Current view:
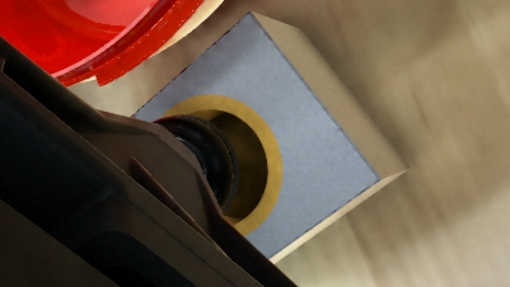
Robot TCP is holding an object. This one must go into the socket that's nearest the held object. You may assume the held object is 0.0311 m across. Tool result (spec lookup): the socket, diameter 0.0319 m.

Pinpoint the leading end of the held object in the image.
(183, 172)

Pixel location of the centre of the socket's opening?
(209, 169)

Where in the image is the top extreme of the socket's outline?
(199, 110)

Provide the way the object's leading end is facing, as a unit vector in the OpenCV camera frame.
[0.39, -0.05, 0.92]

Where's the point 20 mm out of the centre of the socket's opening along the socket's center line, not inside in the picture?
(179, 174)

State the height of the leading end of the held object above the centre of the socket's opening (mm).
2.1

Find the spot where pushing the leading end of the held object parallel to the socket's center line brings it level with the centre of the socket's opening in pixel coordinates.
(186, 172)

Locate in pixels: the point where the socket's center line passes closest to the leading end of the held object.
(206, 169)

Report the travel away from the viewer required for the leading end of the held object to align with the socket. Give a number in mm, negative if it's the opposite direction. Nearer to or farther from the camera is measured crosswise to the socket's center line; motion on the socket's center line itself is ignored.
-6.8

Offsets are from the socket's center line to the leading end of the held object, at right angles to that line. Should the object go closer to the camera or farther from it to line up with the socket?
Closer

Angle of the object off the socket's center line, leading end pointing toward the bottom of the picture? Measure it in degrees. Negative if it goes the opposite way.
-1
